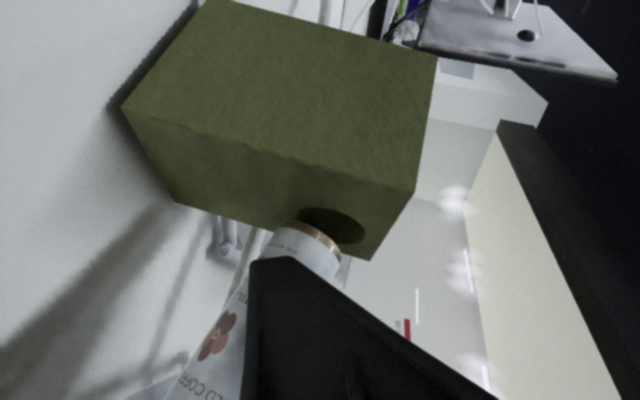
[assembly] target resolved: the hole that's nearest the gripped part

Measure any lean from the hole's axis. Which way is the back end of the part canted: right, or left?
It's canted left.
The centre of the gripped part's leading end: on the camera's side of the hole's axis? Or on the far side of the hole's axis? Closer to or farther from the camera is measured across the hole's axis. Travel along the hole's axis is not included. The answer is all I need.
far side
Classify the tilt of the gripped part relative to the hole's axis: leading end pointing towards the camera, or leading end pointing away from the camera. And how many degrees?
away, 1 degree
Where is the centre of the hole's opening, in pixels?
[329, 227]
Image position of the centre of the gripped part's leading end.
[311, 240]
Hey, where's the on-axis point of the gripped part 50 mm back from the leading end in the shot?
[222, 391]
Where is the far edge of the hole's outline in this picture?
[325, 240]
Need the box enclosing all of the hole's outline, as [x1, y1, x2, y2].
[295, 207, 365, 244]
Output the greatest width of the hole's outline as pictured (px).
73 px
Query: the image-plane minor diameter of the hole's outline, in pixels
32 px
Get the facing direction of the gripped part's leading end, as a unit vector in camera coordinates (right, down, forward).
[0.46, -0.74, 0.49]
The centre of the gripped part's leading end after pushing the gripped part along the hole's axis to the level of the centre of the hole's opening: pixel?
[317, 224]
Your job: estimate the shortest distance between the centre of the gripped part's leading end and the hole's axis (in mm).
4.6 mm
